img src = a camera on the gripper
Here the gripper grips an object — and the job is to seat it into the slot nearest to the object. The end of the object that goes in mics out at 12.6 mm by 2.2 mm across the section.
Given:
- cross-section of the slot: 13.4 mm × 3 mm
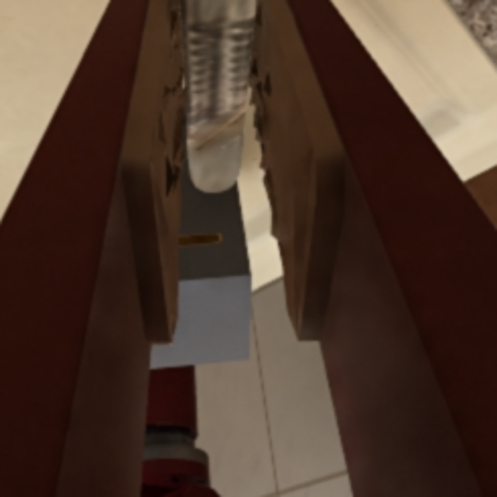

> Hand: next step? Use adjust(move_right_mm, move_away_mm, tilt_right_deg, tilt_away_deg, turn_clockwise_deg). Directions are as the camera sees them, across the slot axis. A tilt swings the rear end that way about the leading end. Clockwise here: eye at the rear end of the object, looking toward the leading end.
adjust(-6.0, -3.1, 0, 23, -1)
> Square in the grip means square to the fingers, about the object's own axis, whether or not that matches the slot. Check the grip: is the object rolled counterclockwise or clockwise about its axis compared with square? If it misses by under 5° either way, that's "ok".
ok
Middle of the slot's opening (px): (197, 239)
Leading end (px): (214, 190)
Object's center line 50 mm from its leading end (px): (216, 127)
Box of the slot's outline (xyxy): [175, 233, 219, 245]
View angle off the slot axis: 31°
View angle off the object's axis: 14°
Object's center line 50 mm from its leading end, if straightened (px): (208, 51)
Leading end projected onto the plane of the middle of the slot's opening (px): (216, 228)
